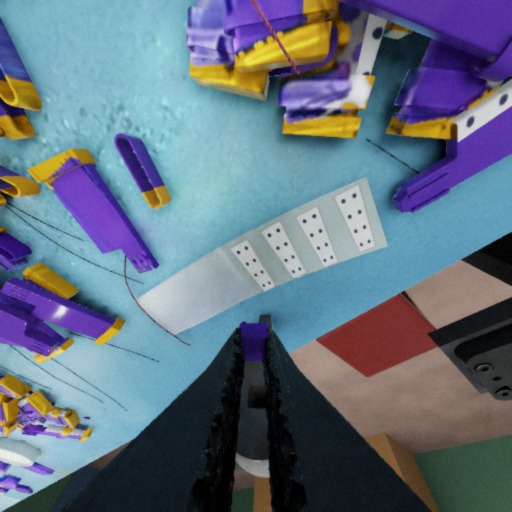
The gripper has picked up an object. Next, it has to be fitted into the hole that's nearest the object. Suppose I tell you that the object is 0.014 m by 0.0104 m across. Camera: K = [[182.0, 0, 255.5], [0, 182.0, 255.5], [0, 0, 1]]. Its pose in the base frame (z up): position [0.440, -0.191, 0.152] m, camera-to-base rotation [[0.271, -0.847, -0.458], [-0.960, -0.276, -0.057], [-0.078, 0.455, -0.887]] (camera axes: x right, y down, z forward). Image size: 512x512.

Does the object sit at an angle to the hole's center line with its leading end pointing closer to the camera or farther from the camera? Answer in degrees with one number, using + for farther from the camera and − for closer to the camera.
13
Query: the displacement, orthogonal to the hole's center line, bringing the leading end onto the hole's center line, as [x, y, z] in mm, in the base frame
[-0.1, 0.2, 7.2]
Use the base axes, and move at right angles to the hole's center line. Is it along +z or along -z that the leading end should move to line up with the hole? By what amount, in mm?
7.2 mm +z
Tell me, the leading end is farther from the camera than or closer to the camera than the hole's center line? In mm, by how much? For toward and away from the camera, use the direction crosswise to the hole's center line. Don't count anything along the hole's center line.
6.7 mm farther
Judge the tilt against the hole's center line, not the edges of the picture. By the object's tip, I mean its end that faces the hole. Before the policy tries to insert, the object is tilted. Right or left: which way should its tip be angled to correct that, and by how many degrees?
Right, 7 degrees
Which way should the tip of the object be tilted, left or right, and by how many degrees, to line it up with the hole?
Right, 7 degrees
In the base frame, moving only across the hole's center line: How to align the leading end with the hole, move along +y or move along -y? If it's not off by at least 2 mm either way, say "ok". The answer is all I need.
ok
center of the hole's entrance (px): (260, 396)
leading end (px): (254, 354)
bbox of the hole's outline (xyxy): [246, 385, 273, 408]
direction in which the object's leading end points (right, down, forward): [0.00, 0.80, 0.59]
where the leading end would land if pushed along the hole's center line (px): (261, 382)
